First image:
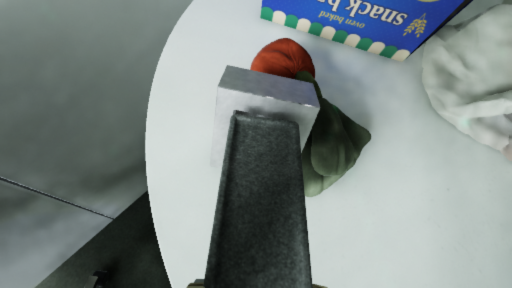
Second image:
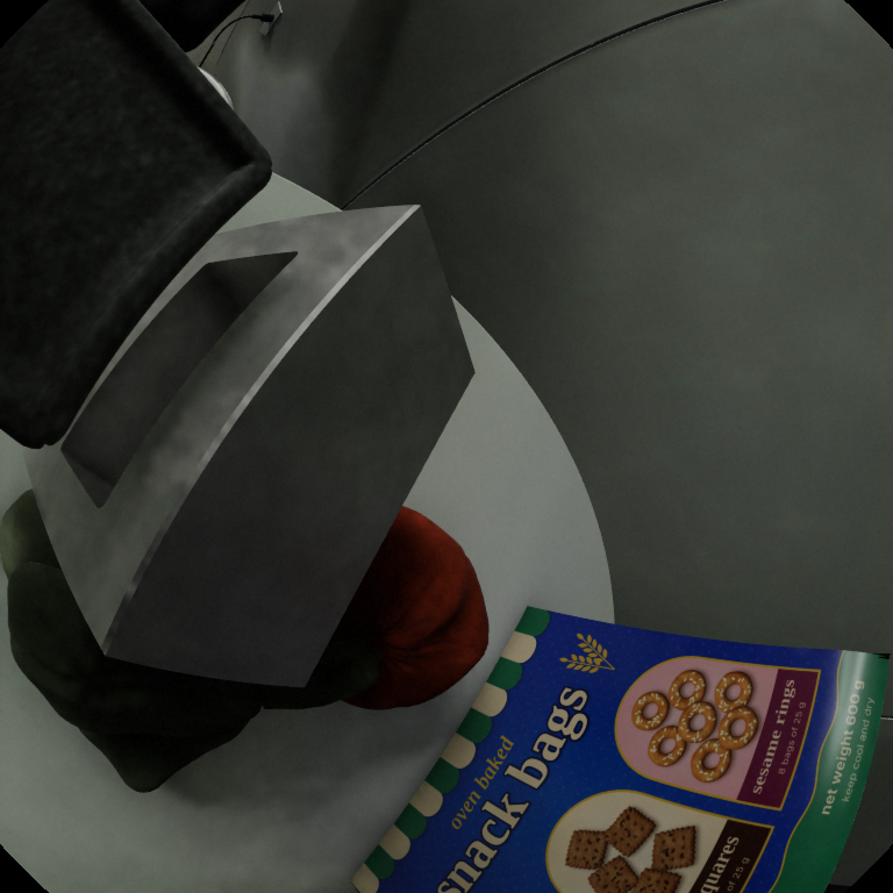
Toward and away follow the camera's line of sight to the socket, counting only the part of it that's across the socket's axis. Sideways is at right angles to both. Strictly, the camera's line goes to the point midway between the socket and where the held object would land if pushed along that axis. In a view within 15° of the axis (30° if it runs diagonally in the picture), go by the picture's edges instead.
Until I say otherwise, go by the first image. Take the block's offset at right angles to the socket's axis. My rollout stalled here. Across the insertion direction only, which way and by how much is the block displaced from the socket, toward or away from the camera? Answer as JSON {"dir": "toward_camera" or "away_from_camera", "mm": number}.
{"dir": "toward_camera", "mm": 9.7}
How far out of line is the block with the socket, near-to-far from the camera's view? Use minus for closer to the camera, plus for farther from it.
-9.7 mm
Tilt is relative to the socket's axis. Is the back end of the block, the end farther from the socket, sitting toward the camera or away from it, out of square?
Away from it
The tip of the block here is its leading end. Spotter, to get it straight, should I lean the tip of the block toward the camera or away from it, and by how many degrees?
Away from the camera, 14°
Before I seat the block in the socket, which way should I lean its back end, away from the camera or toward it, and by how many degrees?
Toward the camera, by 14 degrees.
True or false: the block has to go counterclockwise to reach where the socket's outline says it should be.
False.
